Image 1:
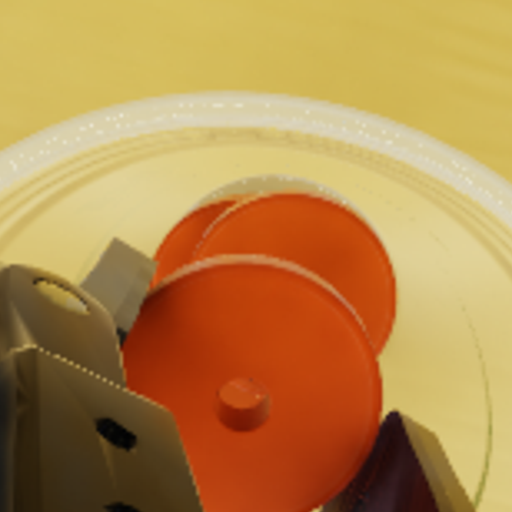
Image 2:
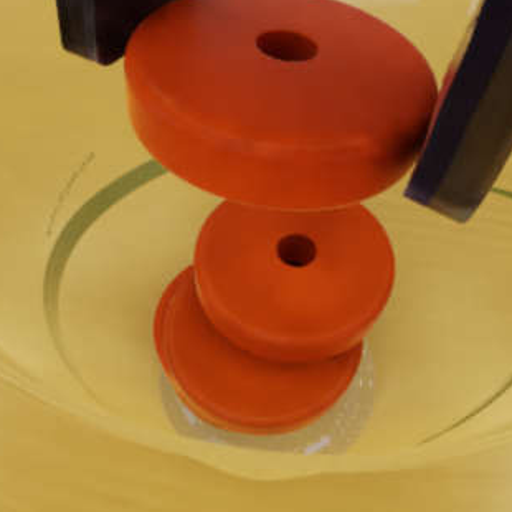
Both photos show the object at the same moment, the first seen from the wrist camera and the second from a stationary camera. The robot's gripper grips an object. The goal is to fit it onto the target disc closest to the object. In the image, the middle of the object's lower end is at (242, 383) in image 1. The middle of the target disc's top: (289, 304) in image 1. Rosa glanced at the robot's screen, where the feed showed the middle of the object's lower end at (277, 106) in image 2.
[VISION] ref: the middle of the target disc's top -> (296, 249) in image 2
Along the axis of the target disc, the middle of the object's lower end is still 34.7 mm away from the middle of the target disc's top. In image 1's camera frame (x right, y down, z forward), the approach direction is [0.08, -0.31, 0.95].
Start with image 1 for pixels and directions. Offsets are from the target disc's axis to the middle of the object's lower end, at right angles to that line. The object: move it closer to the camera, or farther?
Closer
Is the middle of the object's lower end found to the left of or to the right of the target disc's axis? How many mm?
5.5 mm left
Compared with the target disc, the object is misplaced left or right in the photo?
Left
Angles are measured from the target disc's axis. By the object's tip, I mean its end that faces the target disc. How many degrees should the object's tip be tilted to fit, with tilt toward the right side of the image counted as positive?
4°
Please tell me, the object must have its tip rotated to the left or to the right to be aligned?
To the right.
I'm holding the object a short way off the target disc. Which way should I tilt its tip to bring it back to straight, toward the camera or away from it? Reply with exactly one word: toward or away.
toward
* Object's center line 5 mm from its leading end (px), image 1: (242, 395)
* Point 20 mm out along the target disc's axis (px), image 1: (286, 338)
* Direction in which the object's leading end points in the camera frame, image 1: [0.00, -0.28, 0.96]
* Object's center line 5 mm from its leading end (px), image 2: (282, 74)
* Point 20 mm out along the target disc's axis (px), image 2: (308, 172)
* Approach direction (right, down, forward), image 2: [-0.02, 0.66, 0.76]
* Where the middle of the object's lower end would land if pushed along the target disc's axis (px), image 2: (265, 261)
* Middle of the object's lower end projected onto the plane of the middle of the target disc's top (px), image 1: (256, 316)
